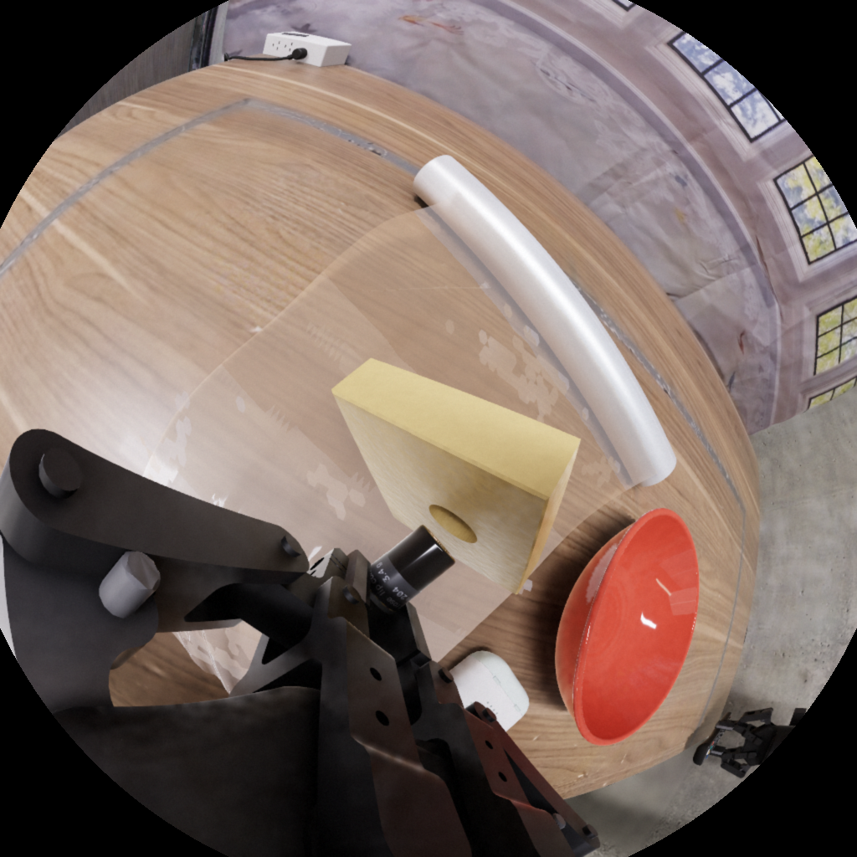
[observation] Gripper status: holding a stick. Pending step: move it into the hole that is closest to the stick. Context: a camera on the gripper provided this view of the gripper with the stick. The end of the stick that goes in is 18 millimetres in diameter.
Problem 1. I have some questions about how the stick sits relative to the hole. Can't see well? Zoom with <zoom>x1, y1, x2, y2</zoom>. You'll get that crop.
<zoom>360, 460, 530, 630</zoom>
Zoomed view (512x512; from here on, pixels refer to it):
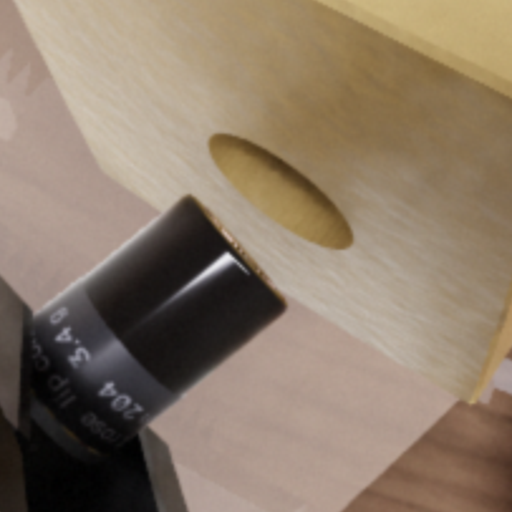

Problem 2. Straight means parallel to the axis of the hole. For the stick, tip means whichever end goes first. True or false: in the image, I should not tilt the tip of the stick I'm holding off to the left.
False

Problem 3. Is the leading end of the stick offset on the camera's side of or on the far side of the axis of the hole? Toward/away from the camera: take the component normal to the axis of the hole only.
Far side

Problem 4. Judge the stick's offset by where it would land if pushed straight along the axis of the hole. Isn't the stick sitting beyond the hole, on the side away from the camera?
Yes

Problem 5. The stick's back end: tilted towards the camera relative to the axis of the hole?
No

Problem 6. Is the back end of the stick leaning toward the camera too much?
No

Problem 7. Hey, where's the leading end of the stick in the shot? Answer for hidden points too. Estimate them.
[241, 247]

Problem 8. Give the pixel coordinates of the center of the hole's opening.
[278, 193]

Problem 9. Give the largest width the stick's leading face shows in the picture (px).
155 px

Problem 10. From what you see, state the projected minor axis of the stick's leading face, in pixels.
5 px

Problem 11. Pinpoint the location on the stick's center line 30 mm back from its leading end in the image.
[44, 405]

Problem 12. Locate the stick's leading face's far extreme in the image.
[245, 249]

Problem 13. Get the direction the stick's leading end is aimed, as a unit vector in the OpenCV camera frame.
[0.76, -0.63, 0.17]

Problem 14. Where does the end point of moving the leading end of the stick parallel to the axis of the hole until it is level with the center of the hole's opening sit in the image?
[274, 206]

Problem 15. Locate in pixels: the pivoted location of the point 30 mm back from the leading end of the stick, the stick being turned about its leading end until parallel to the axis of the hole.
[72, 448]

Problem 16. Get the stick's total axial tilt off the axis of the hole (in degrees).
19 degrees
